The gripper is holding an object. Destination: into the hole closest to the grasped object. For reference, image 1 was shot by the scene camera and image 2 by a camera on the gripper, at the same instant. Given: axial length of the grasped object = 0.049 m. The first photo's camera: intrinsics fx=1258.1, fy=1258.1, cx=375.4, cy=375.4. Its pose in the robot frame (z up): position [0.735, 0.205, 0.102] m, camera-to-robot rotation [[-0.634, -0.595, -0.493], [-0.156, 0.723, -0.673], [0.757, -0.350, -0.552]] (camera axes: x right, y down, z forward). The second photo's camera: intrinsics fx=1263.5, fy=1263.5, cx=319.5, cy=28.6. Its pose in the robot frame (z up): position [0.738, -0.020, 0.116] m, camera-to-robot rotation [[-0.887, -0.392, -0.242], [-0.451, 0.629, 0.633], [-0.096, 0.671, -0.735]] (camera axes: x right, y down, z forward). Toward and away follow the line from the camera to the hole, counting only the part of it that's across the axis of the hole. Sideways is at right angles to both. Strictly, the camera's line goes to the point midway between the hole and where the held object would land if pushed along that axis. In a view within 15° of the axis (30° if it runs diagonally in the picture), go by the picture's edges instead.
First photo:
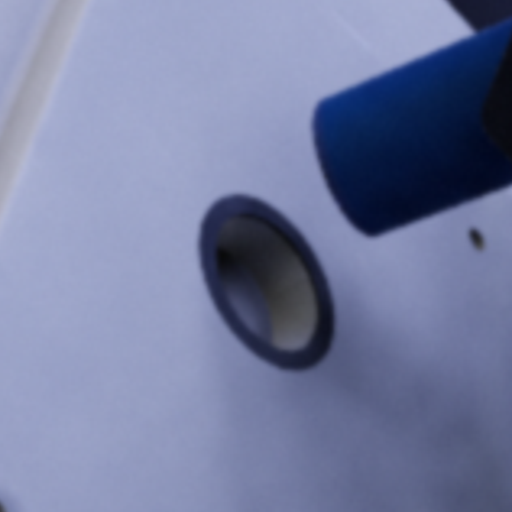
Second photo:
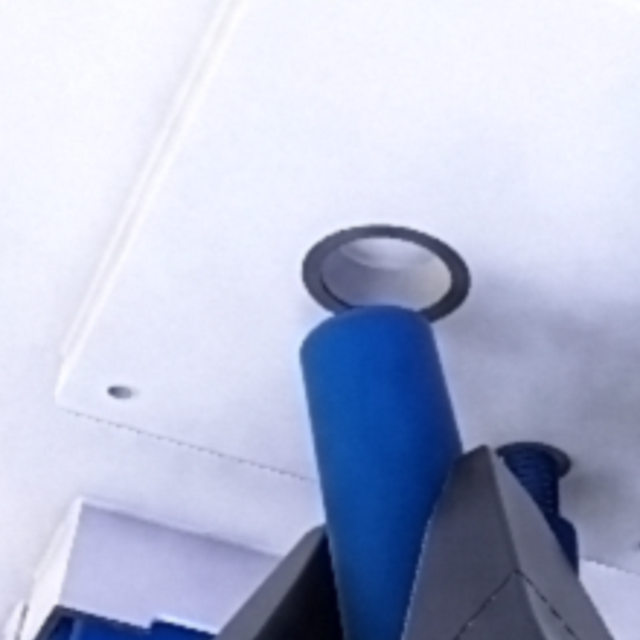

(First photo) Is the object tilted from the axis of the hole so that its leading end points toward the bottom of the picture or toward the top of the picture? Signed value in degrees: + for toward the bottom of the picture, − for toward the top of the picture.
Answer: -8
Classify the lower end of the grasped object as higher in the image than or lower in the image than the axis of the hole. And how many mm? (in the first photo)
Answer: 6.7 mm higher
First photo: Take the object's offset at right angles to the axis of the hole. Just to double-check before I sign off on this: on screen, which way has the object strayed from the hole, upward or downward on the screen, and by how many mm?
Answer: Upward, 6.7 mm
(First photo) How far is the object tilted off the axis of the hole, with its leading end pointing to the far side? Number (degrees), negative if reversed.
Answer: -12
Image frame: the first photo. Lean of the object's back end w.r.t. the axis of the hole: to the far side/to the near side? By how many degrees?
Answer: 12° to the far side
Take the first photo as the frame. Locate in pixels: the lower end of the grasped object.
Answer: (345, 170)
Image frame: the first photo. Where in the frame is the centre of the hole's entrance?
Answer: (270, 281)
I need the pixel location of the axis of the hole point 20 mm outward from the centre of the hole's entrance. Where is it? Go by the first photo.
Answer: (402, 208)
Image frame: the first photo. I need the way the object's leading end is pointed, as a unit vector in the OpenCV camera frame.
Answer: [-0.89, 0.30, 0.35]
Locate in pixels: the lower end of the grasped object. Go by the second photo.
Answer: (366, 342)
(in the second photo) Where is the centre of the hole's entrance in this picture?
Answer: (385, 279)
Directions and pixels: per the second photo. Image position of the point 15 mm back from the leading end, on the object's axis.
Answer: (390, 458)
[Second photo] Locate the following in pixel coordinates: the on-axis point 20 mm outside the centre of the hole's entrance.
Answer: (375, 416)
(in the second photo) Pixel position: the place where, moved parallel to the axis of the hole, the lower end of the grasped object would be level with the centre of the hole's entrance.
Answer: (373, 244)
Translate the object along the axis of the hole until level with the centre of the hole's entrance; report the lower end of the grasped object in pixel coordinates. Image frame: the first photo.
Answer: (253, 224)
